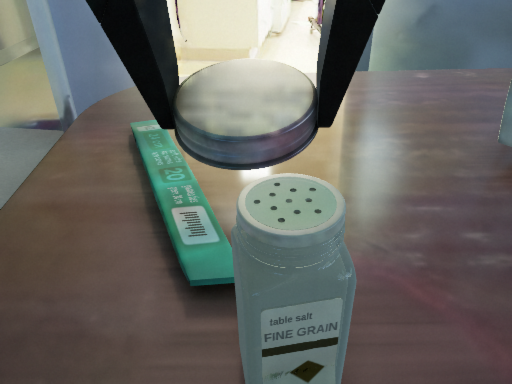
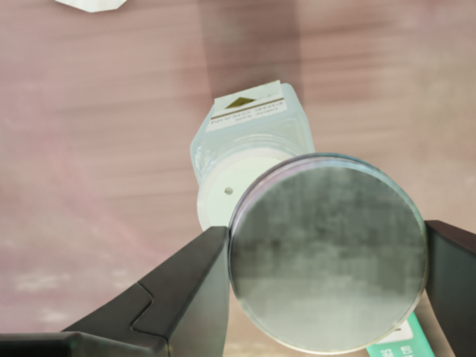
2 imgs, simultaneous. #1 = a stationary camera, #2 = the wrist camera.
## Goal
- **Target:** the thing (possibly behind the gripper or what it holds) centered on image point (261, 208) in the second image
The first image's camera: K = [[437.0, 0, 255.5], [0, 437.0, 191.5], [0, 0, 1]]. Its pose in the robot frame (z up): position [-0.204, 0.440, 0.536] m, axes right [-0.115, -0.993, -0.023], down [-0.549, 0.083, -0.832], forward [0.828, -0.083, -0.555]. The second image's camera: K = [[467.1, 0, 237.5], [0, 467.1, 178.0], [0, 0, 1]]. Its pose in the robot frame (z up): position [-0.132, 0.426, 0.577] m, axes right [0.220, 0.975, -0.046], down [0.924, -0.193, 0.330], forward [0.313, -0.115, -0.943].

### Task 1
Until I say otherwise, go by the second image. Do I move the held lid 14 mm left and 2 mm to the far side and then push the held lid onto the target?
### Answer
No. Tilt the held lid's rear end 12° to the far side, pivoting on its leading end. Then make that move, and guide it straight on.
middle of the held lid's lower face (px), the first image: [246, 122]
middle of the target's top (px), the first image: [289, 201]
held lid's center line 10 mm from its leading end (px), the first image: [244, 95]
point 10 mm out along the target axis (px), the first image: [290, 177]
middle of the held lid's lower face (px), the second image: [321, 247]
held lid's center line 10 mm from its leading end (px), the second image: [327, 260]
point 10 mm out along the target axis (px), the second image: [261, 222]
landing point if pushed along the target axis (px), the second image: [308, 197]
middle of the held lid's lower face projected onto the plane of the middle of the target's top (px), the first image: [249, 205]
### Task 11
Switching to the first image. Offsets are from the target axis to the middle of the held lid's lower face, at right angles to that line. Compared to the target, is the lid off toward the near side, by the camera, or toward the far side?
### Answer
Toward the near side, 3 mm.
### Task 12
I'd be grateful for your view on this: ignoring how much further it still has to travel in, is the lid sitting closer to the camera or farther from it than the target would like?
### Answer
closer
